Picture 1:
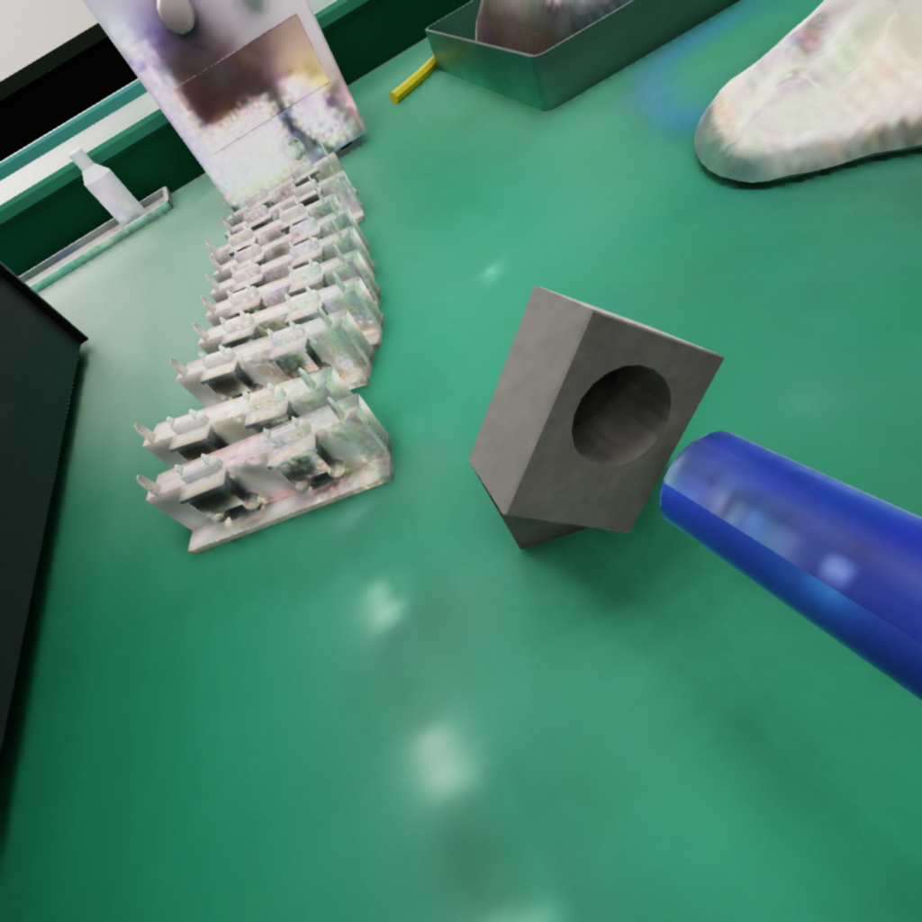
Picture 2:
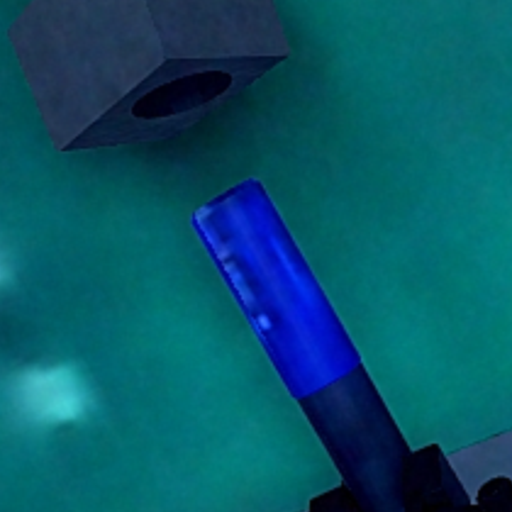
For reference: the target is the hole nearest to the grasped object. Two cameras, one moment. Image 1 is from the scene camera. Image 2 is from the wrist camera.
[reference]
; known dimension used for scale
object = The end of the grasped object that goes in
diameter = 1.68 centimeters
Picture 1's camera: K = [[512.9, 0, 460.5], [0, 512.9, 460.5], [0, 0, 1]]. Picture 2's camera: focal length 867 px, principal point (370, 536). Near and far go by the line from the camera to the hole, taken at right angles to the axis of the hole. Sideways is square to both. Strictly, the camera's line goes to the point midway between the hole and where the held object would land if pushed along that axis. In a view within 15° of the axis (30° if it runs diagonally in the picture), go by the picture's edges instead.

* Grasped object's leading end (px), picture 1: (694, 475)
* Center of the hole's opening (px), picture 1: (622, 418)
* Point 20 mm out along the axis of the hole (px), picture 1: (693, 469)
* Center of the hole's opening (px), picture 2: (182, 95)
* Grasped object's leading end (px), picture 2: (222, 196)
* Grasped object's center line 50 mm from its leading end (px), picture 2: (344, 408)
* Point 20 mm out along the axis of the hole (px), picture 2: (221, 198)
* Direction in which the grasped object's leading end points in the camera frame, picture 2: [-0.49, -0.81, -0.33]
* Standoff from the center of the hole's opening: 19.4 mm
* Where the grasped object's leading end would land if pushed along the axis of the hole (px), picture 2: (185, 97)
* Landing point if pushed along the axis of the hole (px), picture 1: (626, 426)
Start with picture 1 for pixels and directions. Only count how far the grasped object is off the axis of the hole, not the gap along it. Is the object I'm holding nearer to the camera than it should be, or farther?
It's farther than it should be.
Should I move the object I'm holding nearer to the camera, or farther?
I should move it nearer.
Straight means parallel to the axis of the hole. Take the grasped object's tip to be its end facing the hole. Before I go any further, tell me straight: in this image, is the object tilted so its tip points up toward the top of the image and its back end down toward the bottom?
No
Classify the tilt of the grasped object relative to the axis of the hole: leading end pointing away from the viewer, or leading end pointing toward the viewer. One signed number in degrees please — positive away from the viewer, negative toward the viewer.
-10
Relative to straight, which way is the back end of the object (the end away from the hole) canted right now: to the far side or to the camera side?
Far side
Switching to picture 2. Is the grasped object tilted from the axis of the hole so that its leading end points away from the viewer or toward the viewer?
Toward
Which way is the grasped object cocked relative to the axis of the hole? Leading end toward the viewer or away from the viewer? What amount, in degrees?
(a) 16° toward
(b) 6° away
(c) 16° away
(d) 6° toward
d
